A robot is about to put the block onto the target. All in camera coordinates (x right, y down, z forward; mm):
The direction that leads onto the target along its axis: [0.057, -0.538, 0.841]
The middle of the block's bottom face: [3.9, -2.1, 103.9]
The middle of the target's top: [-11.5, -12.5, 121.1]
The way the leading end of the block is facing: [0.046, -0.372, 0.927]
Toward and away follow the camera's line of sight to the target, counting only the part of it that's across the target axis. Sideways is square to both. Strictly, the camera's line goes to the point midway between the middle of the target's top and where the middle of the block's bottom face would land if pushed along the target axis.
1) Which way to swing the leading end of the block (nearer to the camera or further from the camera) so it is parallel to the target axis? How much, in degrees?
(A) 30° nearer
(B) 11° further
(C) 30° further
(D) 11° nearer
D

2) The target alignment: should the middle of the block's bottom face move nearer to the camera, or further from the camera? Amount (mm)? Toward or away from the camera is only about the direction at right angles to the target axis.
Further, 3.3 mm

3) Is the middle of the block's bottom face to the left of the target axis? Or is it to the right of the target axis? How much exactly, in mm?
Right, 16.2 mm
